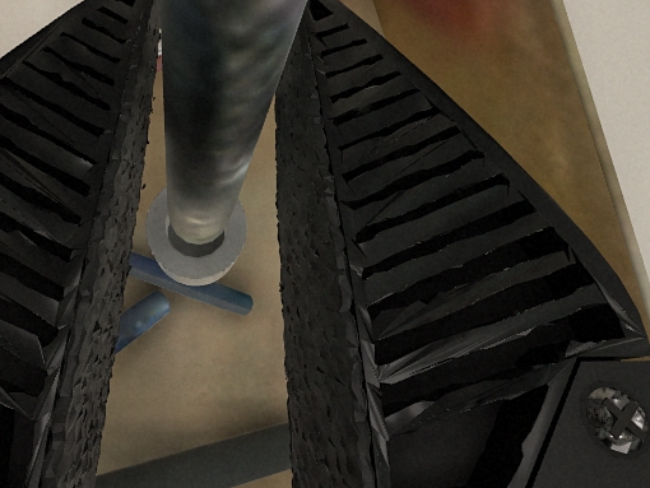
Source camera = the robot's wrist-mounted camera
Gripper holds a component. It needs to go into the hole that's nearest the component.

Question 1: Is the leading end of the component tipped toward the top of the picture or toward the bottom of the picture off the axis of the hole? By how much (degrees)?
5° down
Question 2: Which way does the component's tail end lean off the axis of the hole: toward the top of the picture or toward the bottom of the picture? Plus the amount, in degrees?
5° up
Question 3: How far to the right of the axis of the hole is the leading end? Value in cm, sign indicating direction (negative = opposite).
0.04
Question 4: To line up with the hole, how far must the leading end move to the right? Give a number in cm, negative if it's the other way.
-0.04
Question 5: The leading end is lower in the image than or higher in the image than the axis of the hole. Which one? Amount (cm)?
0.04 cm higher
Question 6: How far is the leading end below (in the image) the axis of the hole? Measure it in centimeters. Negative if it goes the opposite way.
-0.04
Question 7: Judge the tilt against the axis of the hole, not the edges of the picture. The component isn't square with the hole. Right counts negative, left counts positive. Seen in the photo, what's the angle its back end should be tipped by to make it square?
2°
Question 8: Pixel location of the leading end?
(198, 217)
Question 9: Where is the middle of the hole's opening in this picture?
(196, 225)
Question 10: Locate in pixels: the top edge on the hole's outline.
(196, 195)
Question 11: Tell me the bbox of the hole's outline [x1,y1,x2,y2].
[165, 195, 227, 257]
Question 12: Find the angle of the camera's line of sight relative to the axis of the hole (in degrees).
9
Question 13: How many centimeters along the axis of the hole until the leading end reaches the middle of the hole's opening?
Can't tell exactly when looking along the axis: about 0.50 to 2.00 cm. A look from the side would settle it.
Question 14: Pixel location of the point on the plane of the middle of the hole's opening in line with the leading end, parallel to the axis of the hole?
(198, 224)
